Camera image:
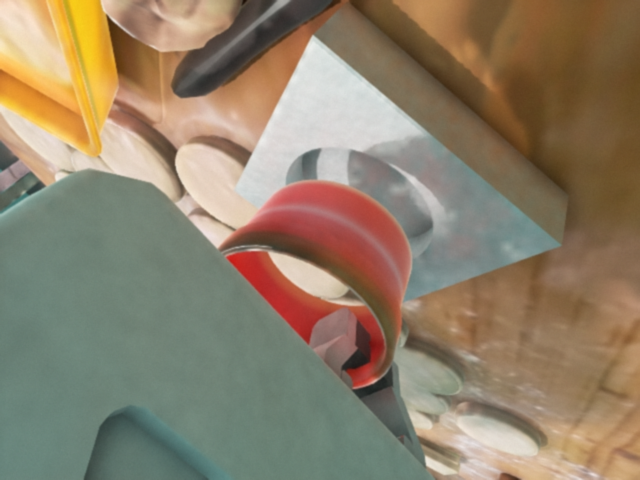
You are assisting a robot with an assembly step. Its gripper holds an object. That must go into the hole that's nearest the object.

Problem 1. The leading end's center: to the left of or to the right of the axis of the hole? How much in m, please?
Left, 0.0006 m
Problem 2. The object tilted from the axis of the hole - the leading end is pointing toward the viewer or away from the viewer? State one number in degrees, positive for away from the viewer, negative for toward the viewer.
14
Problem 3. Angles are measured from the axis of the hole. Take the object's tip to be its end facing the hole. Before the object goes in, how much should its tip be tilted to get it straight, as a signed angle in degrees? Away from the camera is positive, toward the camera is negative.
-14°
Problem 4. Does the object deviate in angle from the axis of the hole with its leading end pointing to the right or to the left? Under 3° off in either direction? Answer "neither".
neither
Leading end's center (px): (331, 250)
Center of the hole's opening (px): (354, 212)
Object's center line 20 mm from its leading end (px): (313, 284)
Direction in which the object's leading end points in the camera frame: [0.36, -0.60, 0.72]
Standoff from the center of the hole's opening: 0.0235 m
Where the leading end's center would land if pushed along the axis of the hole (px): (353, 211)
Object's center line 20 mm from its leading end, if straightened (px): (309, 289)
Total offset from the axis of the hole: 0.0010 m
